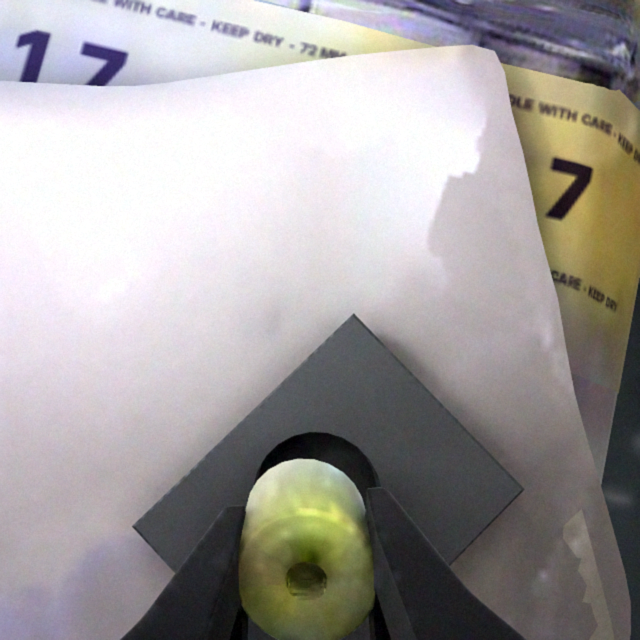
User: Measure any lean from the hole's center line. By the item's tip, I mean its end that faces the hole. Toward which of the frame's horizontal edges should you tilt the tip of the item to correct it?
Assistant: Toward the bottom edge

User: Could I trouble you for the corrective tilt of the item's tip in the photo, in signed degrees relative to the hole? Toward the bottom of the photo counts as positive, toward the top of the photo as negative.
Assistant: +12.8°

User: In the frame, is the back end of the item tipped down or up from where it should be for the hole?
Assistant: down

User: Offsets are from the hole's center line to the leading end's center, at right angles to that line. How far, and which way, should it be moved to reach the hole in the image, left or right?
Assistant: 2 mm right

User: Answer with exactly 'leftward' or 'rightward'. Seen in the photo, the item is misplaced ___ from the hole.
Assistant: leftward
